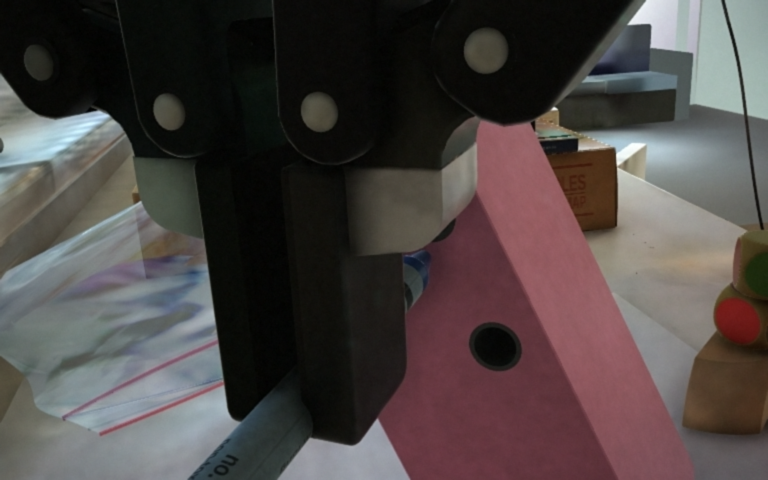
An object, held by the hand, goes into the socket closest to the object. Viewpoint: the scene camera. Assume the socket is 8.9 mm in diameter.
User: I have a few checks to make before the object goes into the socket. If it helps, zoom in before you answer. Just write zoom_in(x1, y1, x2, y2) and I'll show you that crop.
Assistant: zoom_in(330, 160, 530, 360)
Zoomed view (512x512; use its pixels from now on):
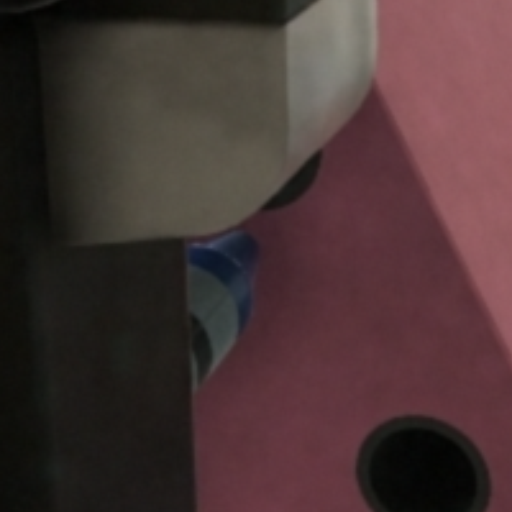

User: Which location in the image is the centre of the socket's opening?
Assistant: [254, 143]

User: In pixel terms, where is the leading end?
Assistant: [244, 246]

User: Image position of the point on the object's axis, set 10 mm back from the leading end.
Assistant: [200, 297]

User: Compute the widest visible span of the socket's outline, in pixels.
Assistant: 113

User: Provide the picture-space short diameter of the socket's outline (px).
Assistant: 101

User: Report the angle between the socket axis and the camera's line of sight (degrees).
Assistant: 26

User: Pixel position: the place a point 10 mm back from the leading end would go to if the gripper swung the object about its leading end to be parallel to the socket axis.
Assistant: [198, 291]

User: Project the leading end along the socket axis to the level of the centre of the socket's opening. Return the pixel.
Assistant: [259, 231]

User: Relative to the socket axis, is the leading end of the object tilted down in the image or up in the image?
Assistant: up

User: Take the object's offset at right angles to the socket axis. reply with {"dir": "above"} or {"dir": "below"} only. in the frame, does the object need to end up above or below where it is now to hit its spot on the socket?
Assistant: {"dir": "above"}

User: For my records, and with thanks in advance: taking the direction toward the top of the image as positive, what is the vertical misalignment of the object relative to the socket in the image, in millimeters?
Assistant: -7.2 mm
